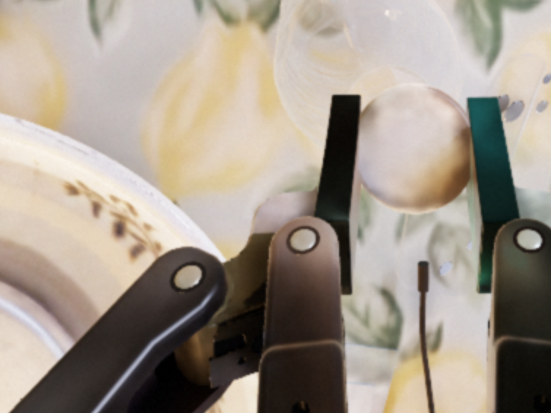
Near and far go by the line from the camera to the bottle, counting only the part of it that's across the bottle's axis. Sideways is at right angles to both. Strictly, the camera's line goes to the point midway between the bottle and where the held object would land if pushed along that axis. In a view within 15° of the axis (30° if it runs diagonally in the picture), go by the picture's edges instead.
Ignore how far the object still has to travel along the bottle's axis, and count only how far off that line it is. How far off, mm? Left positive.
-2 mm
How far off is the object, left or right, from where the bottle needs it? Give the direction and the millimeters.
2 mm right
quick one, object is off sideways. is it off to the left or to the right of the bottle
to the right
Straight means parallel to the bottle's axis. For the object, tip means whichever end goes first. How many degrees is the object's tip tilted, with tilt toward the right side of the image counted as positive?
3°
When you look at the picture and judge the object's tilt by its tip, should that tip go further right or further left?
The tip should go further left.
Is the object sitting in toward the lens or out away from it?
out
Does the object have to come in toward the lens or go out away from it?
in
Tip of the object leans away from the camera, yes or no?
Yes
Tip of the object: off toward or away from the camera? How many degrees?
Away, 16°
